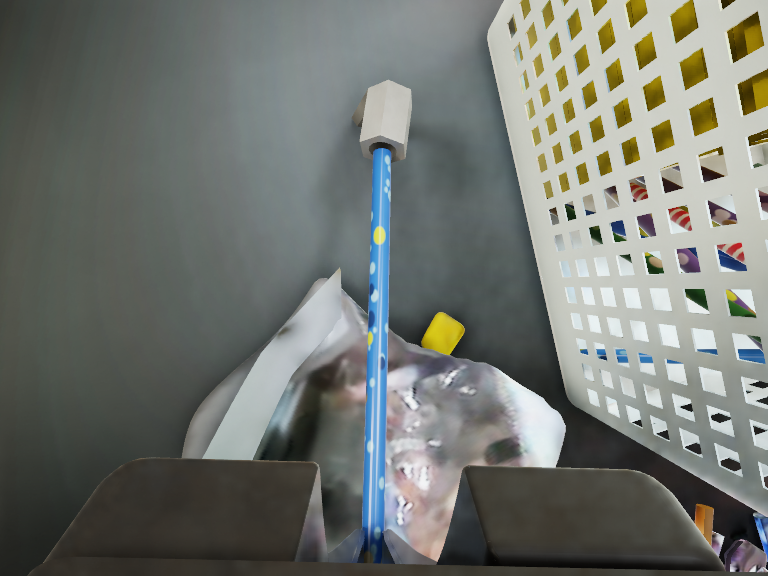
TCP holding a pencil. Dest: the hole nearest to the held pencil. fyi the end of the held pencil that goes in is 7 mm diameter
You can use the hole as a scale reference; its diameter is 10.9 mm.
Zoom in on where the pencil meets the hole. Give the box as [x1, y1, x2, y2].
[340, 120, 460, 240]
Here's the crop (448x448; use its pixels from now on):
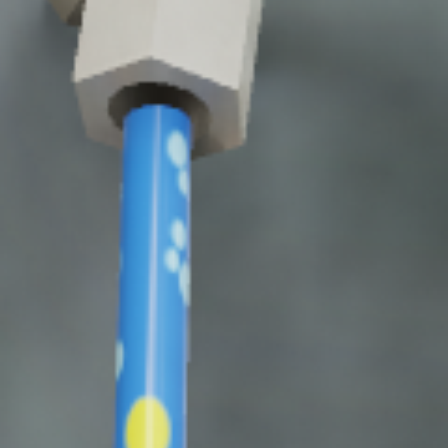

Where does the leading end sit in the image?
x=157, y=122

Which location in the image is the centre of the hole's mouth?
x=159, y=114

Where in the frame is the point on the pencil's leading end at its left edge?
x=123, y=120

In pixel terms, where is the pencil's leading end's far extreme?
x=154, y=141

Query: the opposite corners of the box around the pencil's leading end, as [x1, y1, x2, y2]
[124, 103, 190, 141]

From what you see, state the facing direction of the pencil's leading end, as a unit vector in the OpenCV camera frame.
[0.02, -0.96, 0.29]

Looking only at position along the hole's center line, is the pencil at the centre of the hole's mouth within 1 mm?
Yes

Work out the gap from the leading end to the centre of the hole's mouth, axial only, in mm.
0.5 mm

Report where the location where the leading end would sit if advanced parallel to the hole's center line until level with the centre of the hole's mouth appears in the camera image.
x=158, y=118

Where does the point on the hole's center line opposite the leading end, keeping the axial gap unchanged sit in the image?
x=158, y=118

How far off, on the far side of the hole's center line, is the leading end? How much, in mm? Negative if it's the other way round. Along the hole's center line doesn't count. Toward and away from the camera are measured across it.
+0.7

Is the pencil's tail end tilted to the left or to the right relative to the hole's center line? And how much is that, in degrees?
Right, 6 deg

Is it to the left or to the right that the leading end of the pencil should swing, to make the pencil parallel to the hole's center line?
Right

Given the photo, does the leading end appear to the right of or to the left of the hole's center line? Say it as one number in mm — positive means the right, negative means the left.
-0.1
